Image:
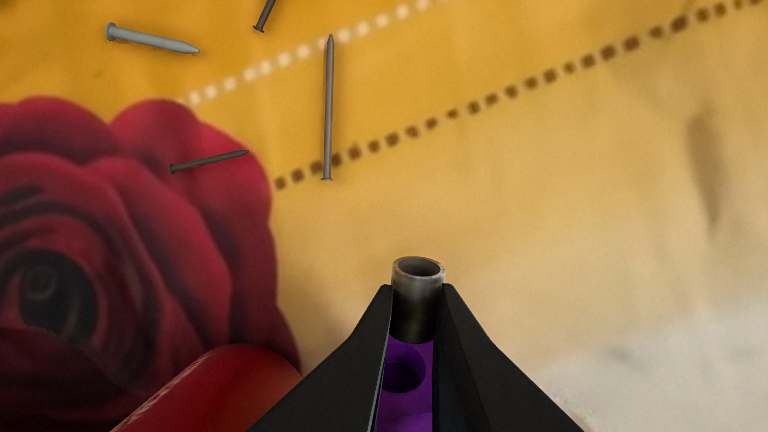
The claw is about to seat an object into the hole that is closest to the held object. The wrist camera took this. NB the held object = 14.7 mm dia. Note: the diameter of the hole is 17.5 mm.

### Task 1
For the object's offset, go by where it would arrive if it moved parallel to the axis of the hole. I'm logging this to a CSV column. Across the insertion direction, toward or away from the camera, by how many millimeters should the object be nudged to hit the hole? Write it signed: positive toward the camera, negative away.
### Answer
2.4

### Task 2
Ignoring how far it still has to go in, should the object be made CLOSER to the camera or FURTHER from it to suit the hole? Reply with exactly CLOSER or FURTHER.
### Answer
CLOSER

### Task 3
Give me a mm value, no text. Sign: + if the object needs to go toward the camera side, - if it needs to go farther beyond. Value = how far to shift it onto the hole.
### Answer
2.4

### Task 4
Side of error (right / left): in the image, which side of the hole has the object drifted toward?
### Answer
Right

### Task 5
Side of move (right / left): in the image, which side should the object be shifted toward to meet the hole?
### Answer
Left

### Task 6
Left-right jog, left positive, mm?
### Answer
2.7 mm

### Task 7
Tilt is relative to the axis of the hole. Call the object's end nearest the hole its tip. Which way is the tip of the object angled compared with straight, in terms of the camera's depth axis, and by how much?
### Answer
Toward the camera, 20°

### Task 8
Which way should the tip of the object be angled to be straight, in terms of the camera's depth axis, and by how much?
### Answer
Away from the camera, 20°
